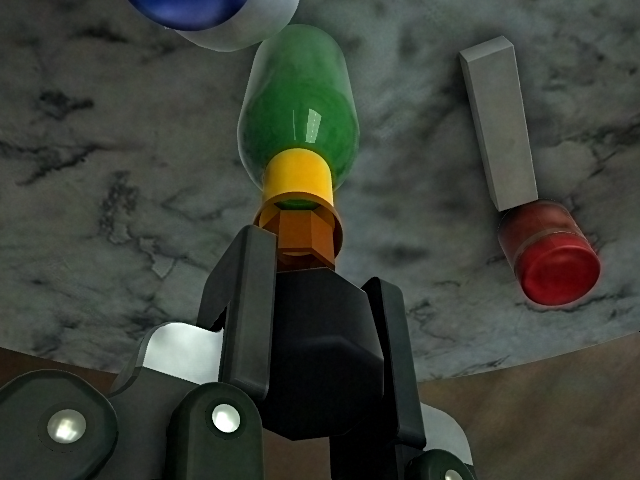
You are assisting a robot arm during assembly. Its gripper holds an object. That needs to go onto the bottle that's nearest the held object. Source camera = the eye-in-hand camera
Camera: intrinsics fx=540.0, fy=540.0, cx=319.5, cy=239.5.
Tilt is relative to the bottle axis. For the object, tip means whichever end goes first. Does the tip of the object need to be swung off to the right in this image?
Yes.
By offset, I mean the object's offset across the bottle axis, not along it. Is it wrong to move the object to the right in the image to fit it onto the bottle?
Yes
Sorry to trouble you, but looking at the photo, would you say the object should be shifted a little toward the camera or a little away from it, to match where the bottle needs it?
away
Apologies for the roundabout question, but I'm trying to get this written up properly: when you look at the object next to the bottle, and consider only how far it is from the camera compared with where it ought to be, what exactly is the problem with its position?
It's too close to the camera
